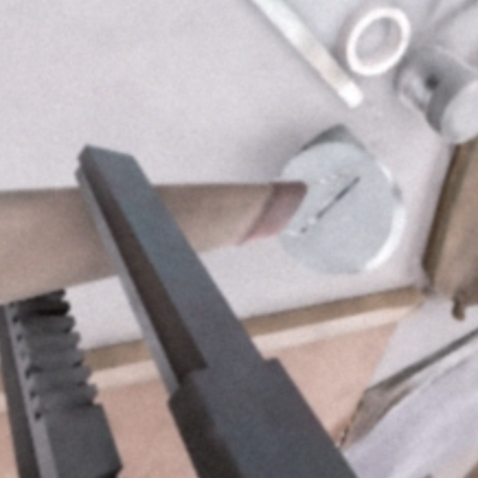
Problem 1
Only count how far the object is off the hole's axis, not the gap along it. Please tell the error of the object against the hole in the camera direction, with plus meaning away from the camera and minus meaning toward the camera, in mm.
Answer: -3.4 mm
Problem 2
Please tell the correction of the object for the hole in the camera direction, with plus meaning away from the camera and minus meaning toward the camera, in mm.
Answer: +3.4 mm
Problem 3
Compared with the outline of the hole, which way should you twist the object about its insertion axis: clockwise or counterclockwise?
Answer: Twist it clockwise.
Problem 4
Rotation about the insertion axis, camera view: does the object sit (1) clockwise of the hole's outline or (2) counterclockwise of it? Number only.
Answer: 2
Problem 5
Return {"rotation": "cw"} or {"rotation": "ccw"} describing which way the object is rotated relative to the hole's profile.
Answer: {"rotation": "ccw"}
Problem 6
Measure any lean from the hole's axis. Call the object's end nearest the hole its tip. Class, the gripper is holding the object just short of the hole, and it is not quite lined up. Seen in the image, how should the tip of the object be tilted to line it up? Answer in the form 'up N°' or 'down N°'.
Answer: down 9°
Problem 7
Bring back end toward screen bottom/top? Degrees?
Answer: Toward screen top, 9°
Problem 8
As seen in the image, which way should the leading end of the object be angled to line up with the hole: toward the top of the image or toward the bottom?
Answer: bottom
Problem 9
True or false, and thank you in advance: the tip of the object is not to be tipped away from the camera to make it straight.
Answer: False
